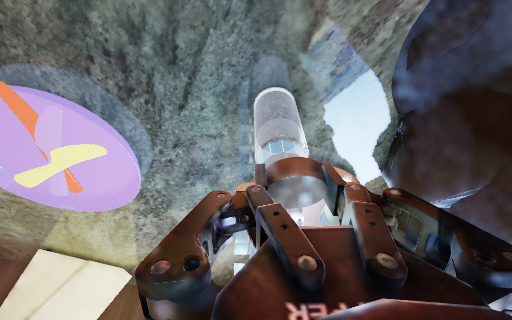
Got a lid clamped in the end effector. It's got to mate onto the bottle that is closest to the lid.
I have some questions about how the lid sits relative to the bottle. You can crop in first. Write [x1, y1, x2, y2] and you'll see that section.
[240, 120, 370, 250]
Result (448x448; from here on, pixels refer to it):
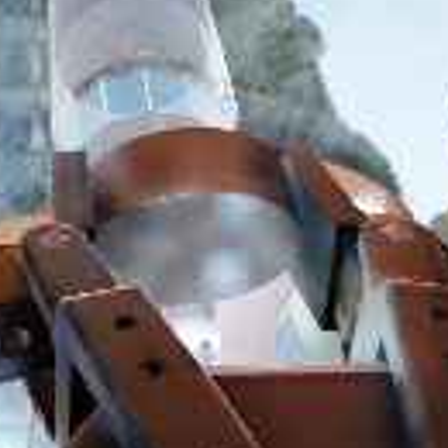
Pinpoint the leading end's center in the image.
(181, 191)
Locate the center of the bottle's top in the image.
(149, 169)
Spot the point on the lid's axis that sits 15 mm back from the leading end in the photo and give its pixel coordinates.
(191, 254)
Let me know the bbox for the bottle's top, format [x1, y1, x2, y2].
[65, 106, 235, 223]
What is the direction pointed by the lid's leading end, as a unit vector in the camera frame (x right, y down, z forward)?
[-0.02, -0.78, 0.63]
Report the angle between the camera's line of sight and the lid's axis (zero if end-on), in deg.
56°
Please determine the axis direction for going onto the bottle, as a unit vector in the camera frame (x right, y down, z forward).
[-0.02, -0.70, 0.71]
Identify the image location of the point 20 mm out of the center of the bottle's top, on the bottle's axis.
(160, 242)
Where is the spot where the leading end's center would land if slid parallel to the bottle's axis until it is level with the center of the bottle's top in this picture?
(175, 159)
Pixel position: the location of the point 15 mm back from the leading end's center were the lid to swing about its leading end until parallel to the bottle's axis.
(192, 249)
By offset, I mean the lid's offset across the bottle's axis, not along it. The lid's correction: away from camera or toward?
Away from the camera.
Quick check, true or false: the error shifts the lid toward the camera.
True
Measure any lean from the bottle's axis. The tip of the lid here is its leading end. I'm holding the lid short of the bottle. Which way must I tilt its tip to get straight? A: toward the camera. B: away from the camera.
B
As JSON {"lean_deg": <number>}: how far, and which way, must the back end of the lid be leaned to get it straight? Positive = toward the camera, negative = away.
{"lean_deg": 7}
